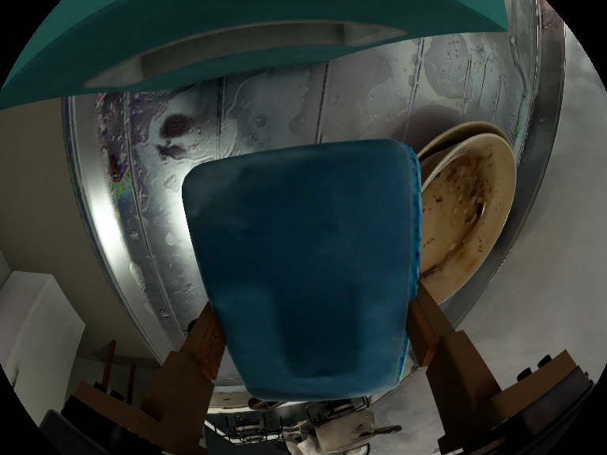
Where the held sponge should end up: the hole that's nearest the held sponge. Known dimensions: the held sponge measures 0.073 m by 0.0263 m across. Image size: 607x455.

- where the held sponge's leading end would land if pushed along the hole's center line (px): [281, 35]
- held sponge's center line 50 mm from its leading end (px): [312, 290]
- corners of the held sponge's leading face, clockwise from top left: [185, 165], [407, 136], [382, 143], [216, 164]
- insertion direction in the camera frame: [-0.10, -0.82, -0.56]
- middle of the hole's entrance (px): [245, 41]
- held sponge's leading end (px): [295, 148]
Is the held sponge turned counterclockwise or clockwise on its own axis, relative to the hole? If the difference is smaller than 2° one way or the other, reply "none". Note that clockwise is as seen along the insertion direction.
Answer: counterclockwise
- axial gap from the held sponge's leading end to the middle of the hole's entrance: 37 mm
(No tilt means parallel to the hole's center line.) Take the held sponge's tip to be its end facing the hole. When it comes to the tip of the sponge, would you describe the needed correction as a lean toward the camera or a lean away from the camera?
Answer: Toward
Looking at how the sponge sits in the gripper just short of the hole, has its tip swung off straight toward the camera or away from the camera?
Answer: Its tip has swung 19° away from the camera.
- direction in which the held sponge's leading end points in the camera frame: [-0.12, -0.96, -0.26]
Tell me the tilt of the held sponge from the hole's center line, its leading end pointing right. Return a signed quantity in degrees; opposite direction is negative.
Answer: 1
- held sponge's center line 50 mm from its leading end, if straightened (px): [309, 265]
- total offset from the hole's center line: 10 mm
